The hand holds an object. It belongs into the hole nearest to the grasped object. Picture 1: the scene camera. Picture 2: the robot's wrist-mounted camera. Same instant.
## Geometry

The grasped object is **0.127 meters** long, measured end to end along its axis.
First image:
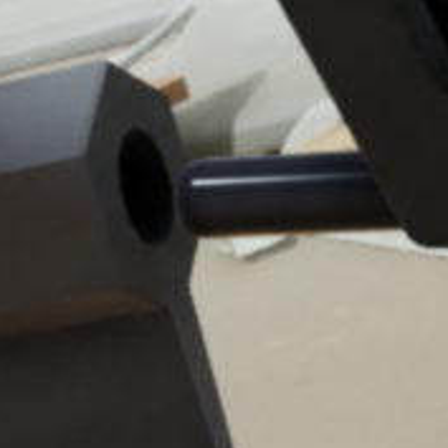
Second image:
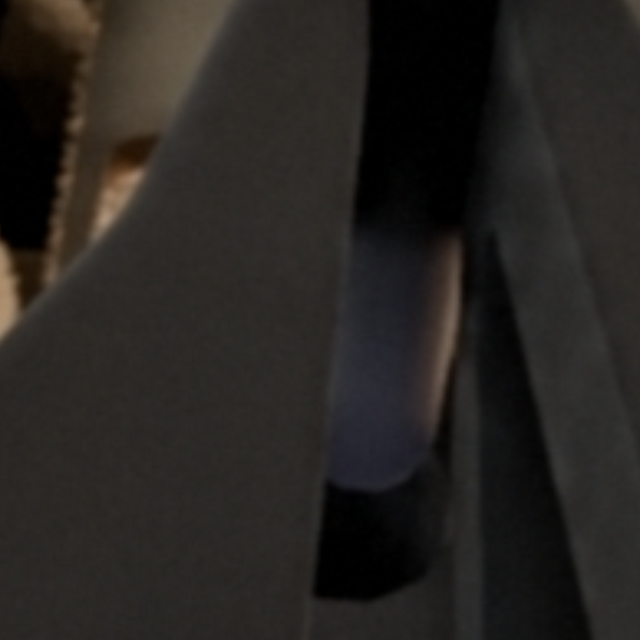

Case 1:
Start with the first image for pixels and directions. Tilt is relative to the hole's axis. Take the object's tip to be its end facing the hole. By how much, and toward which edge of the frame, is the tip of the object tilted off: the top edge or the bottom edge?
8° toward the top edge
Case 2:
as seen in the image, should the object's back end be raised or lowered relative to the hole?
it should be raised.
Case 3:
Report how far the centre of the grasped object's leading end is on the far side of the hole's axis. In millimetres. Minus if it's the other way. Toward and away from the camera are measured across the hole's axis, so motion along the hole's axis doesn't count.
0.0
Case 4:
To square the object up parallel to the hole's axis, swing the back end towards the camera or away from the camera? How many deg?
1° towards
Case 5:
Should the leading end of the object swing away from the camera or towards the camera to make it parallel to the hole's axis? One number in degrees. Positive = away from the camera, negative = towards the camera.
+1
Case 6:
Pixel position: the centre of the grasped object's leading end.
[185, 200]
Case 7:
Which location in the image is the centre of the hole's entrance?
[146, 187]
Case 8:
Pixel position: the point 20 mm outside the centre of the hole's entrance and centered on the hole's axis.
[344, 146]
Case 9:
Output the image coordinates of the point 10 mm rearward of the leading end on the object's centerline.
[287, 194]
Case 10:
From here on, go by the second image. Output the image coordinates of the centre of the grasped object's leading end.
[361, 444]
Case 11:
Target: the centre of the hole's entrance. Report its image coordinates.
[348, 504]
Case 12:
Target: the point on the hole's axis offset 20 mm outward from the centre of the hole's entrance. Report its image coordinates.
[371, 326]
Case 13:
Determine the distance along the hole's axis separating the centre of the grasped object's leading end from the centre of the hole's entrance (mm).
3.7
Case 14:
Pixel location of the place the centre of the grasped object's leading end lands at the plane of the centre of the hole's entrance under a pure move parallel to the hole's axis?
[357, 474]
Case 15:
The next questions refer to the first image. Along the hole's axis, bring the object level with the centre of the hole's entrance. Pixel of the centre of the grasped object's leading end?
[150, 207]
